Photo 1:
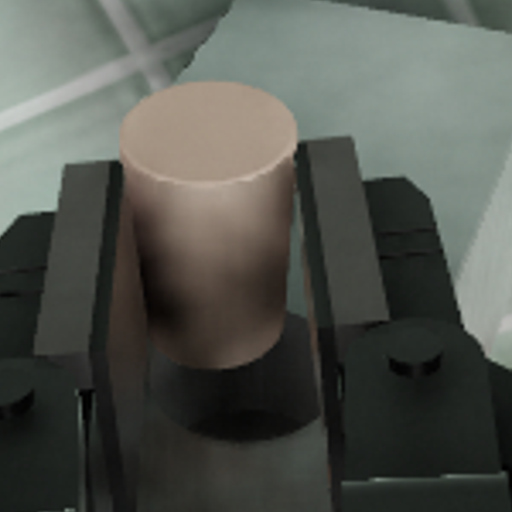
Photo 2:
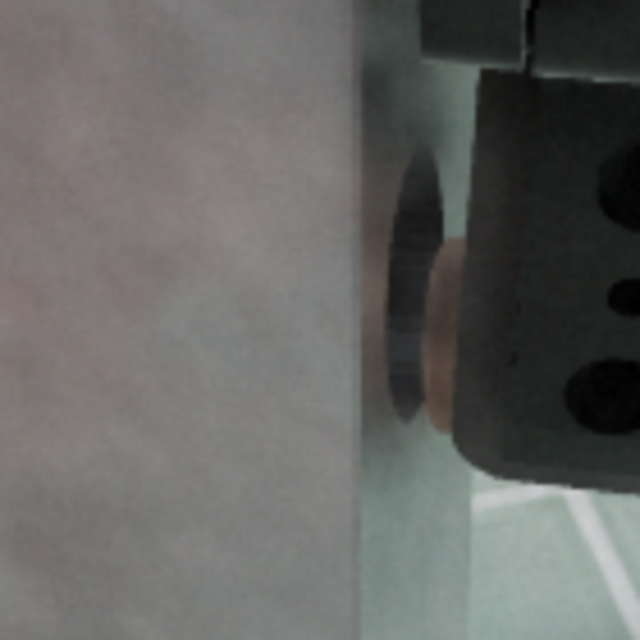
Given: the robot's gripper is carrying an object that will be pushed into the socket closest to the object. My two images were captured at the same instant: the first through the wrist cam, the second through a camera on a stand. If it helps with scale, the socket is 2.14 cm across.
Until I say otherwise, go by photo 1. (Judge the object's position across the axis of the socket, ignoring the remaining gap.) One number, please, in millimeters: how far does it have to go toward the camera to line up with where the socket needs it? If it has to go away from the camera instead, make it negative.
+7.0 mm

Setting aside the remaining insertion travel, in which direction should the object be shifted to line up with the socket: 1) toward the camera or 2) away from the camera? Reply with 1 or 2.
1

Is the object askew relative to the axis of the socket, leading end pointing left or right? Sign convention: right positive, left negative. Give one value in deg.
0.2

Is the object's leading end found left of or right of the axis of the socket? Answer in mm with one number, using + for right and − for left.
-3.3
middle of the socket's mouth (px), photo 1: (245, 370)
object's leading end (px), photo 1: (215, 322)
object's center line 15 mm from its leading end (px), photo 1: (211, 218)
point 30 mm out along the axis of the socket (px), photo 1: (240, 147)
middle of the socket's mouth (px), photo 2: (416, 287)
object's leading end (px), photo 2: (440, 335)
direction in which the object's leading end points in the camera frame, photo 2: [-0.96, -0.09, 0.28]
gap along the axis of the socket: 0.9 mm
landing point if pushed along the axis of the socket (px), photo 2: (429, 334)
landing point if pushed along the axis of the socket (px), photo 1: (215, 328)

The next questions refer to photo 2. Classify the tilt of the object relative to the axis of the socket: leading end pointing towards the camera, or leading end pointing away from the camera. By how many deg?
0.4° away

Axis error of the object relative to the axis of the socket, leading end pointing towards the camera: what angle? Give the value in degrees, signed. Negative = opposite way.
-0.4
